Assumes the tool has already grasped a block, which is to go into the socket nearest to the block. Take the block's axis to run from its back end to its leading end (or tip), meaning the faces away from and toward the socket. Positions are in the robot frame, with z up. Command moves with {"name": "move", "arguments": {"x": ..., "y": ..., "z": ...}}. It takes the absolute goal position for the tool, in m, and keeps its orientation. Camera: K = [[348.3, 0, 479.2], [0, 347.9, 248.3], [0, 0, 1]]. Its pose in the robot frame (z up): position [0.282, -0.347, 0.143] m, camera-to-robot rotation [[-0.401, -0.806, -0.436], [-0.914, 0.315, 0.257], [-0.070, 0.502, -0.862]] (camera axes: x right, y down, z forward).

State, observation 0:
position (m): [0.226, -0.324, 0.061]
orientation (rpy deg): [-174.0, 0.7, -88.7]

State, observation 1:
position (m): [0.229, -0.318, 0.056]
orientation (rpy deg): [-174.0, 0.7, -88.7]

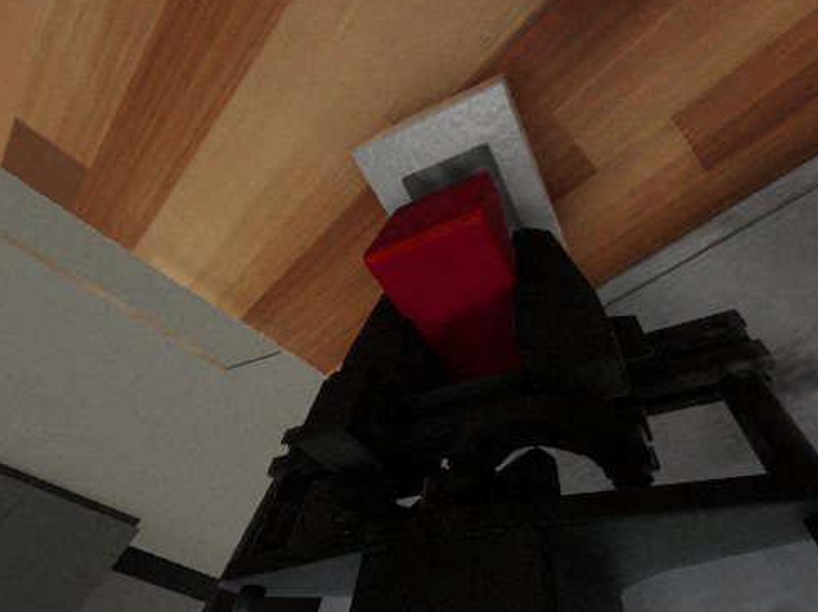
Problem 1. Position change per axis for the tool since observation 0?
[0.003, 0.006, -0.005]
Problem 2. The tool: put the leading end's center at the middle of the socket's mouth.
{"name": "move", "arguments": {"x": 0.232, "y": -0.317, "z": 0.042}}
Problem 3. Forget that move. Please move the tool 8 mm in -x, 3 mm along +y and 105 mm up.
{"name": "move", "arguments": {"x": 0.221, "y": -0.315, "z": 0.161}}
